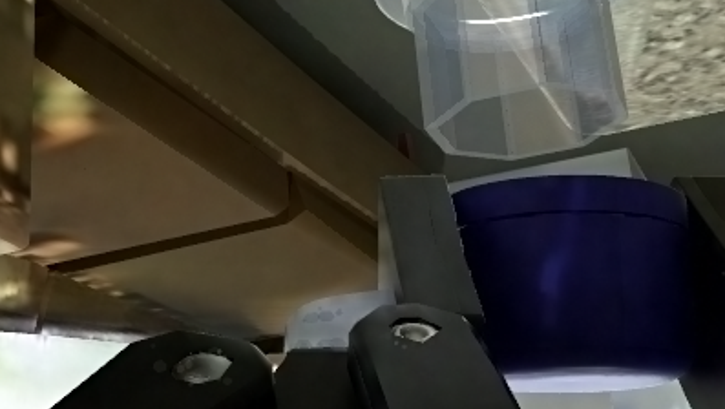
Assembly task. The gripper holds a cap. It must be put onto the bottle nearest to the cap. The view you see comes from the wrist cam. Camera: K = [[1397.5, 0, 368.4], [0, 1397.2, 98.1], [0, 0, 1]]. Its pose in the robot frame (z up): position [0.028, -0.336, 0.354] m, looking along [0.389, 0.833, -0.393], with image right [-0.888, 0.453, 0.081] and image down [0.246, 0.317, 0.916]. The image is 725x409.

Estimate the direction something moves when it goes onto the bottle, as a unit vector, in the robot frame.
[0.00, 0.00, -1.00]

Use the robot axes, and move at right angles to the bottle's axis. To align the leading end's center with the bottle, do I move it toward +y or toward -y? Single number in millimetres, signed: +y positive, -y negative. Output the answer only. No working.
-8
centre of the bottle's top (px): (527, 123)

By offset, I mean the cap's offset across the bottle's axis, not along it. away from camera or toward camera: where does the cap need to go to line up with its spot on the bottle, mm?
toward camera, 7 mm

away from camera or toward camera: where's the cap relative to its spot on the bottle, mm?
away from camera, 7 mm

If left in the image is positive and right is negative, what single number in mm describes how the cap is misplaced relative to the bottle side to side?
-3 mm

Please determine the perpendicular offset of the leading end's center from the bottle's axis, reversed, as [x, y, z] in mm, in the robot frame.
[0.1, -7.8, 0.0]

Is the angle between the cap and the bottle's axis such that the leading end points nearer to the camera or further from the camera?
nearer

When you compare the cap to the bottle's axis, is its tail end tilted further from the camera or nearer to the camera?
further
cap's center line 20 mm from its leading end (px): (567, 377)

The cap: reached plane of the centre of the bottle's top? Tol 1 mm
no
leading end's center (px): (560, 205)

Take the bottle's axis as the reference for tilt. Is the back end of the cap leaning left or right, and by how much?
Left, 5°

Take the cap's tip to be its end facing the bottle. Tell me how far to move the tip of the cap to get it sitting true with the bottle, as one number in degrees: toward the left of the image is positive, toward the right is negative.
5°
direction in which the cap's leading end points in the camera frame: [0.00, -0.95, 0.31]
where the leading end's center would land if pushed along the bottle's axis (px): (551, 143)
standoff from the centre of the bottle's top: 8 mm
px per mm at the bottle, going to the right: 8.7

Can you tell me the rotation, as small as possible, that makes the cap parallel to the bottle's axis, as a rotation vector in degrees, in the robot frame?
[3, -7, 0]
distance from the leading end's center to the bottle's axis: 8 mm
